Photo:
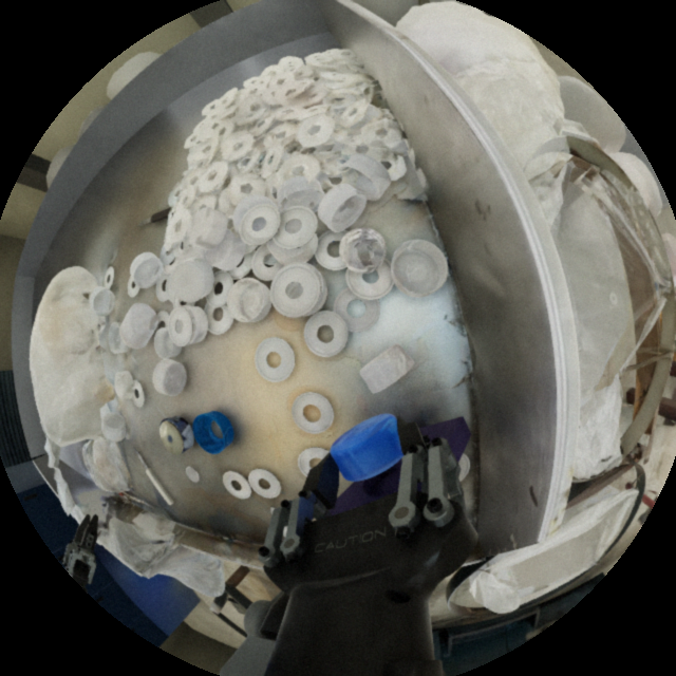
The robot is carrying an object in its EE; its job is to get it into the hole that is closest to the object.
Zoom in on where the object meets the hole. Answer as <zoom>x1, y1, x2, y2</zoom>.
<zoom>330, 400, 500, 570</zoom>
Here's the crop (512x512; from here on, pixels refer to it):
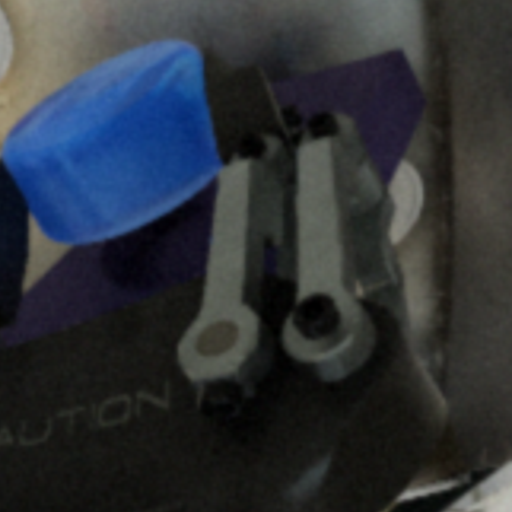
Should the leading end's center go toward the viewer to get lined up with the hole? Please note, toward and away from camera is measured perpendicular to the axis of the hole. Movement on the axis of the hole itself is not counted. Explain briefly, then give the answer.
Leading end at (141, 173), hole at (190, 218)
Gap along the axis ≈ 28.4 mm
Pushed straight in, it lands at (192, 251)
Its miss has a component of 28.9 px toward the viewer
Scale that way ≈ 1.65 px/mm
Offset = 28.9 / 1.65 = 17.5 mm
So: No
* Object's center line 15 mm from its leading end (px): (113, 126)
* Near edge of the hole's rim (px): (220, 261)
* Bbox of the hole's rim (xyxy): [99, 153, 285, 289]
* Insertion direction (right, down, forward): [0.51, 0.85, -0.10]
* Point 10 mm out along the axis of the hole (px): (174, 193)
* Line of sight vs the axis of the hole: 62 degrees
